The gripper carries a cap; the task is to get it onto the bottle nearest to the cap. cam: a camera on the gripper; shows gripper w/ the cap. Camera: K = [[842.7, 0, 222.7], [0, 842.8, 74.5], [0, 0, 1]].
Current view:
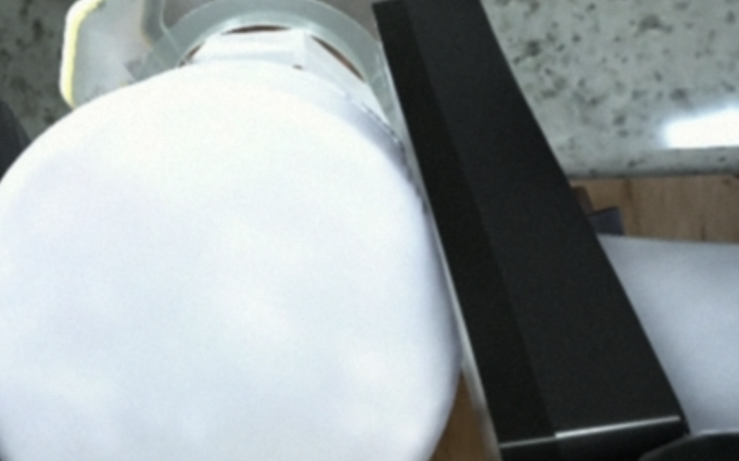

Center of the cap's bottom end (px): (241, 247)
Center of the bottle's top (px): (257, 183)
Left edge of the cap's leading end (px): (59, 211)
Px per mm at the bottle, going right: 10.7
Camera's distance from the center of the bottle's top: 7.9 cm
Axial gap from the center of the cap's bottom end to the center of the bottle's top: 9.0 mm
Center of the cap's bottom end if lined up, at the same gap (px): (252, 215)
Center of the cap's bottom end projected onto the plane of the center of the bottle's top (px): (247, 212)
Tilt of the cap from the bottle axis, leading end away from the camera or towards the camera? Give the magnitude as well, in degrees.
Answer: Away, 7°
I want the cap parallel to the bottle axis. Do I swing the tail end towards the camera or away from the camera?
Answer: Away
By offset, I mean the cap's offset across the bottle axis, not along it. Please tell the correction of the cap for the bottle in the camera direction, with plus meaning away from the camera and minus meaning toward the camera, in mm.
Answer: -2.9 mm
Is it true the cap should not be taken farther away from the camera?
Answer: Yes
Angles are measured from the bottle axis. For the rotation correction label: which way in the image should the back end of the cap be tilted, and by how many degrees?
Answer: Right, 4°
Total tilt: 8°
